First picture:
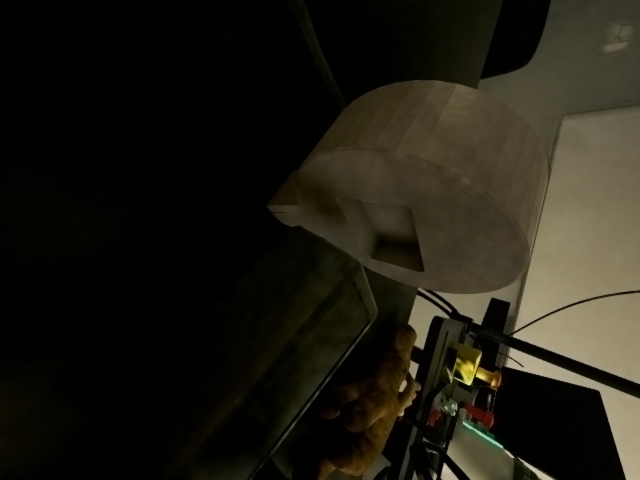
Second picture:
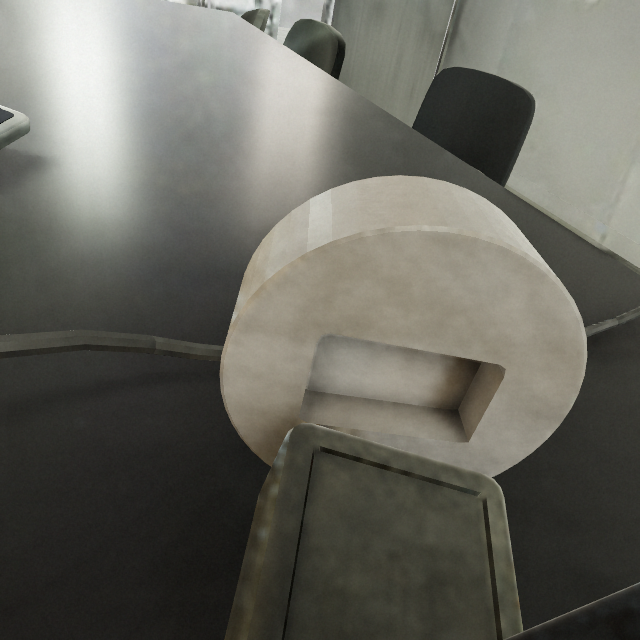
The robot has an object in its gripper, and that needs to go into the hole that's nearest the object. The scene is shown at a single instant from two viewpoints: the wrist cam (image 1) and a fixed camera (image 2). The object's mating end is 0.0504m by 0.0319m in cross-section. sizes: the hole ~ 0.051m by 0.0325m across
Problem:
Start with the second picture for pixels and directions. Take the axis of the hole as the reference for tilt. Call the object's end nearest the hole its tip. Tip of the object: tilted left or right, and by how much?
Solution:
Right by 8°
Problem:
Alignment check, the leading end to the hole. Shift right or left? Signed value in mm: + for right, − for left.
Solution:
8.6
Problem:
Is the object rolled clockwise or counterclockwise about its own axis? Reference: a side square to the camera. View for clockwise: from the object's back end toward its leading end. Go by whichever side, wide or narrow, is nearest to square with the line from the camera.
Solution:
Clockwise
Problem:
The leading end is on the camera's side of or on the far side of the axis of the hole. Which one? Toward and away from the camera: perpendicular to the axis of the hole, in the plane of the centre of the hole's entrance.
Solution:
Far side
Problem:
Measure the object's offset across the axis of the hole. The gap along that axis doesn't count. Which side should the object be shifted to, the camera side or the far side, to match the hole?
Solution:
The camera side, 3.0 mm.
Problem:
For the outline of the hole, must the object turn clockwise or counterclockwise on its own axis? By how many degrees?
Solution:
Counterclockwise, 6 degrees
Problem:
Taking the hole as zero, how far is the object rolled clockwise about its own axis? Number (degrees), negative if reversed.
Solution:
6
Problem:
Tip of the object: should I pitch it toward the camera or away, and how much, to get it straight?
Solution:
Away, 8°
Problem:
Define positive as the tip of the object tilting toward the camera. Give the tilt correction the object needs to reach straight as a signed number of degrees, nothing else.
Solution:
-8
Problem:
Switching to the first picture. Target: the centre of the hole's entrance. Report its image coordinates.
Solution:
(384,238)
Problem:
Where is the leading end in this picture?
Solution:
(344,271)
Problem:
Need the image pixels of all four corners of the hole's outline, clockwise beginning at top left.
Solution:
(334,197), (410,204), (427,274), (369,258)
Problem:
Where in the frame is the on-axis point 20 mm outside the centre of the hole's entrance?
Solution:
(365,275)
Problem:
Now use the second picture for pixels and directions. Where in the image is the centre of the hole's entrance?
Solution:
(399,393)
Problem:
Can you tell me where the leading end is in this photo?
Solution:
(376,475)
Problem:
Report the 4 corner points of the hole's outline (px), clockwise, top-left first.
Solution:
(319,331), (512,362), (466,445), (297,421)
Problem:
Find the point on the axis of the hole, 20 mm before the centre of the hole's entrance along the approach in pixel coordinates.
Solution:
(410,451)
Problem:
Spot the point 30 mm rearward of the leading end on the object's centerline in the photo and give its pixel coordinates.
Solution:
(370,617)
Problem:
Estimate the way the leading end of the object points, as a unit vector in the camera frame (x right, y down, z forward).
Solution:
[0.13, -0.68, 0.72]
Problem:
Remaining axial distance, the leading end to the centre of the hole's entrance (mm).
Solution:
23.5 mm
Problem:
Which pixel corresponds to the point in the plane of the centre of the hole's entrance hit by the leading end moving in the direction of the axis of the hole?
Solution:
(369,405)
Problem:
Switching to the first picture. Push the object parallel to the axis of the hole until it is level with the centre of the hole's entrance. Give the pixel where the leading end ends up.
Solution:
(368,227)
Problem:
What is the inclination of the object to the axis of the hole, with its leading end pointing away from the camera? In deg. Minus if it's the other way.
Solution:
-1
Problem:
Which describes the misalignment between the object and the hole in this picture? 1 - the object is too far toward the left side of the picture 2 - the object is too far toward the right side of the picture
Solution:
1
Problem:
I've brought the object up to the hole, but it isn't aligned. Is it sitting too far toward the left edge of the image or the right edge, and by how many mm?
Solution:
The left edge, 8.7 mm
